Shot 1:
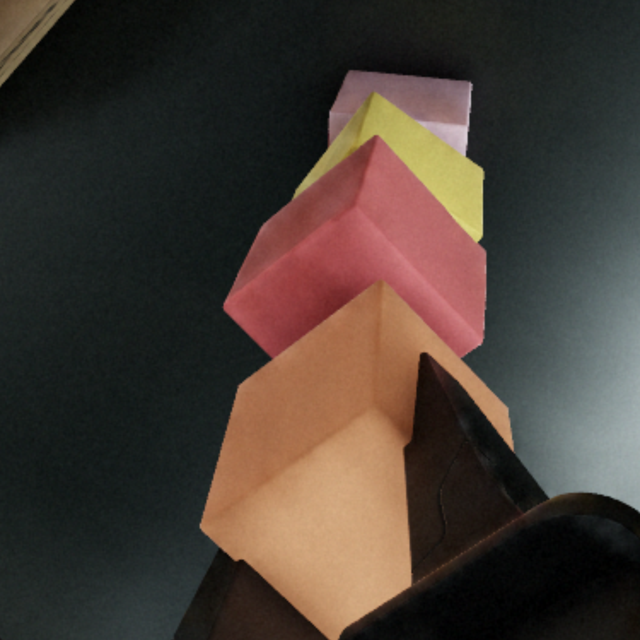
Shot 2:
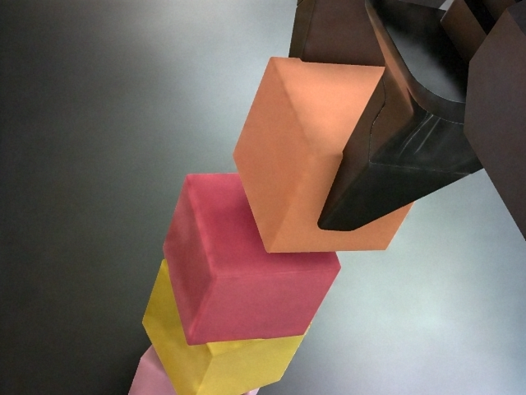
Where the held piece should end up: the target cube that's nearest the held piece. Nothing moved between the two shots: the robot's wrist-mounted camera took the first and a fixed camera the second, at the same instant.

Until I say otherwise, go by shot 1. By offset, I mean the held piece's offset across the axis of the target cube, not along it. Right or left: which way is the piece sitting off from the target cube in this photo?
right
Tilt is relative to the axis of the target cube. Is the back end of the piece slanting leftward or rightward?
It slants rightward.
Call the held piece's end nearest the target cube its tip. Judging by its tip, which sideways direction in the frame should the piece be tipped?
Right
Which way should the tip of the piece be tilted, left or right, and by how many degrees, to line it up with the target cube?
Right, 4 degrees
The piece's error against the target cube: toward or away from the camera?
Away
